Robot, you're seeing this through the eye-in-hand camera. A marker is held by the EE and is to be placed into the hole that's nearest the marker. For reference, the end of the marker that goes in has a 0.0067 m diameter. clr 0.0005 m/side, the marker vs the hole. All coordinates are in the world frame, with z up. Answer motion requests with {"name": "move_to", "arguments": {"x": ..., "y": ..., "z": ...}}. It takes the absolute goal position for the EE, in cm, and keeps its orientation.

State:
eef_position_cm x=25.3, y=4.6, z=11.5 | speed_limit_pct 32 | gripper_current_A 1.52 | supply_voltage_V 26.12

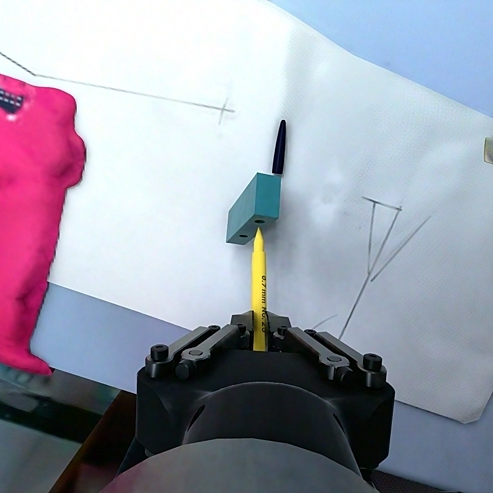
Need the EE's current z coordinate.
11.5
